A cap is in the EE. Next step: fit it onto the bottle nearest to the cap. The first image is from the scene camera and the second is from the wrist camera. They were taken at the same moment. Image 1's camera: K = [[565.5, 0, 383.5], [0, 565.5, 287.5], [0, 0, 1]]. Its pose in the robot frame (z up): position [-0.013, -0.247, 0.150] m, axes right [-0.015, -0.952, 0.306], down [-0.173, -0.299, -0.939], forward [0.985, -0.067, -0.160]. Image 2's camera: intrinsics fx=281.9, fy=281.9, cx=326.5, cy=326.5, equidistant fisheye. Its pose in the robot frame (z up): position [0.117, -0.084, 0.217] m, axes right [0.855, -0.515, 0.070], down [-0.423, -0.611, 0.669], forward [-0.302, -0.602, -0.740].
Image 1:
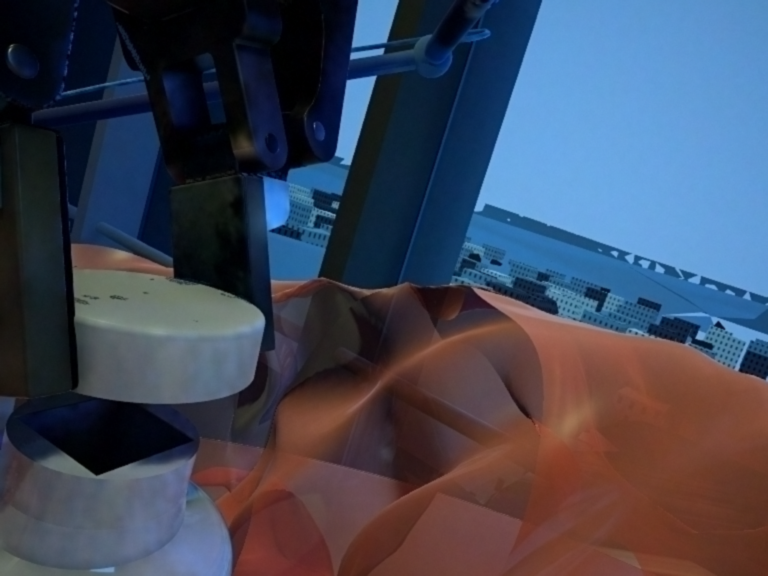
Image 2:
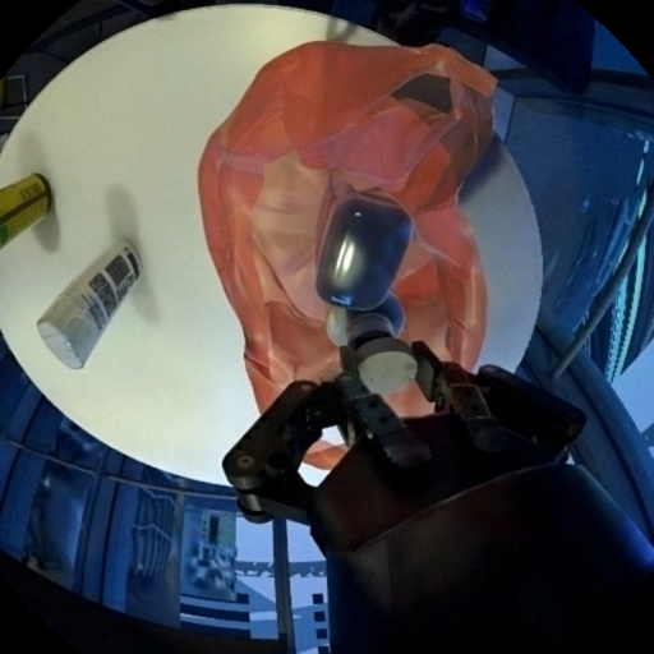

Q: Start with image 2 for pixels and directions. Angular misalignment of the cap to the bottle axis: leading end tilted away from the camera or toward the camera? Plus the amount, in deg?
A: Away, 5 degrees
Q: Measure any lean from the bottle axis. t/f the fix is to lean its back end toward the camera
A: false
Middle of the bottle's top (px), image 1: [110, 428]
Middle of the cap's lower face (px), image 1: [143, 357]
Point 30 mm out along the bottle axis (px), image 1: [150, 268]
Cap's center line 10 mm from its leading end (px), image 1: [153, 304]
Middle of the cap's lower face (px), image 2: [382, 362]
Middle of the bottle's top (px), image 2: [372, 348]
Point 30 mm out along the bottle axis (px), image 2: [381, 385]
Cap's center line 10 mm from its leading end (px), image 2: [385, 374]
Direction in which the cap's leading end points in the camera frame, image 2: [-0.04, -0.61, 0.79]
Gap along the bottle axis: 12.9 mm
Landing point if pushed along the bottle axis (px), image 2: [378, 346]
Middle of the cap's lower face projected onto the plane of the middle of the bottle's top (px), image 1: [127, 422]
